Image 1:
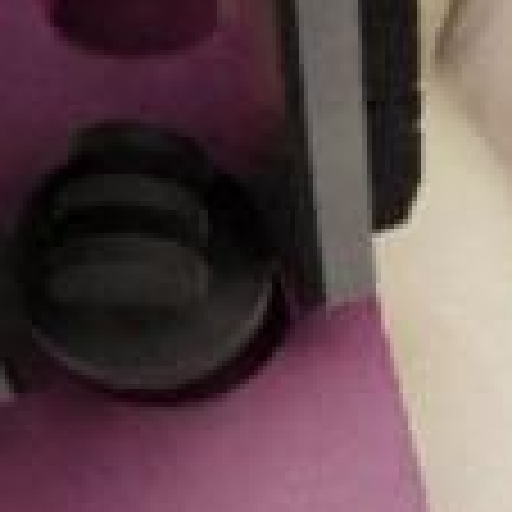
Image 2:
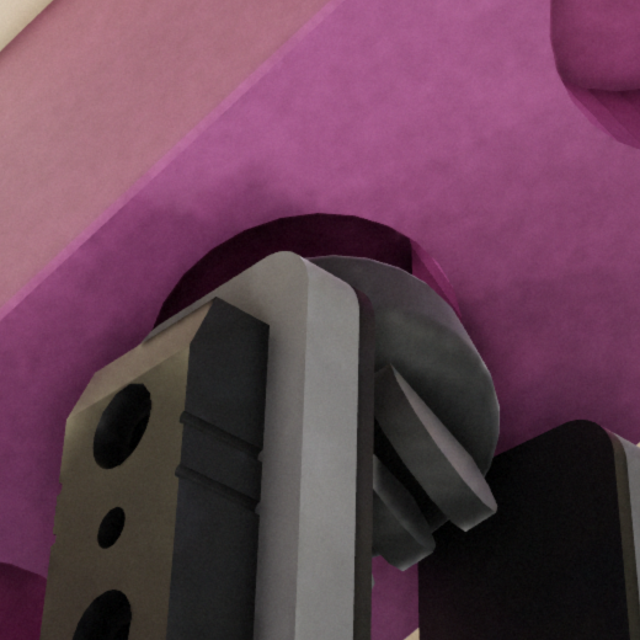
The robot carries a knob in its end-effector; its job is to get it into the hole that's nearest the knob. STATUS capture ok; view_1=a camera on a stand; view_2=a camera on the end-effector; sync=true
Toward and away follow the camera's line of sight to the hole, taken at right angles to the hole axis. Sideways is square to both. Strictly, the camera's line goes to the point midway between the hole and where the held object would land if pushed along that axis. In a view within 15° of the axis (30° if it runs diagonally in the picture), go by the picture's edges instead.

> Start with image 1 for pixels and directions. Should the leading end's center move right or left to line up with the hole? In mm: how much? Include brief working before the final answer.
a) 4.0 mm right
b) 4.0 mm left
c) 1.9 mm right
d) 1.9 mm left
Leading end at (144, 279), hole at (163, 287)
Gap along the axis ≈ 1.3 mm
Pushed straight in, it lands at (145, 283)
Its miss has a component of 16.4 px left
Scale that way ≈ 8.72 px/mm
Offset = 16.4 / 8.72 = 1.9 mm
Answer: c
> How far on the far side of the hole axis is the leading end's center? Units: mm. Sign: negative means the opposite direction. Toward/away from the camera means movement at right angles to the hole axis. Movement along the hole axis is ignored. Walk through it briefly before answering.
Image 1: leading end at (144, 279), hole at (163, 287)
Image 2: leading end at (321, 381), hole at (308, 356)
Let g be the gap along the axis, d the offset away from image 1's camera, and s the offset to the right in image 1
s ≈ -1.9 mm
In image 1 it looks 1.3 mm out along the axis: 0.34 g + 0.94 d + 0.02 s = 1.3
In image 2 it looks 2.4 mm out along the axis: 0.64 g + 0.31 d - 0.7 s = 2.4
Solving: g = 1.2 mm, d = 1.0 mm
Answer: +1.0
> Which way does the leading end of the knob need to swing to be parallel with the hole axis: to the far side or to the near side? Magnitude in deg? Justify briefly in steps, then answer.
If it were straight, the knob would be seen about 21° from end-on
It's seen about 24° from end-on
Its tail end leans 24 - 21 = 3° to the far side, so its leading end points to the near side
Answer: far side, 3°
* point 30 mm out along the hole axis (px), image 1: (136, 165)
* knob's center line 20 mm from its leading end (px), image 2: (390, 536)
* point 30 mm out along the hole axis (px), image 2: (435, 583)
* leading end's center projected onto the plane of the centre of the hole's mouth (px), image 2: (316, 373)
